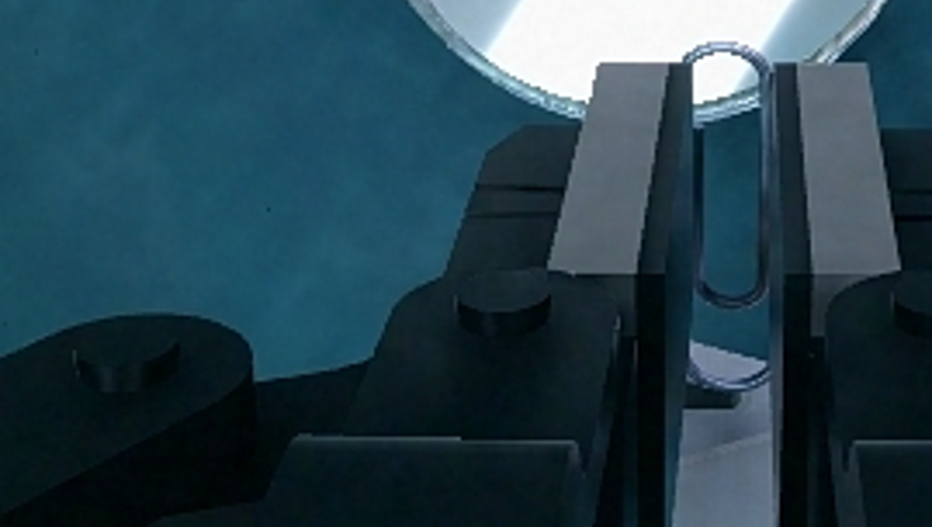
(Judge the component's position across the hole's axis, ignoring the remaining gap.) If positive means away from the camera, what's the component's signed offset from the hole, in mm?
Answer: -2 mm
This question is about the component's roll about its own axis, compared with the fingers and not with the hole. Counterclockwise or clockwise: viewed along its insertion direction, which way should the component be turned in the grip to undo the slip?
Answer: It should be turned counterclockwise in the grip.
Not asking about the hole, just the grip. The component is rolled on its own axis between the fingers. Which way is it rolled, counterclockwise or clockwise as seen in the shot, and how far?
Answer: Clockwise, 6°
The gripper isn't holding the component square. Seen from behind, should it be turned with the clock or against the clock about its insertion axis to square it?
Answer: It should be turned against the clock.
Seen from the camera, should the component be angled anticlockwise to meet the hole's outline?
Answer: Yes
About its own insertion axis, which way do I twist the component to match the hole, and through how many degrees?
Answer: Counterclockwise, through 7 degrees.
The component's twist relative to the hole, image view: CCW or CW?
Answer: CW
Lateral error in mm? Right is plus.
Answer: 5 mm
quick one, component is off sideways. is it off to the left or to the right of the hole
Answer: to the right
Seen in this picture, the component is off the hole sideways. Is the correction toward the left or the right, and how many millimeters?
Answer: Toward the left, 5 mm
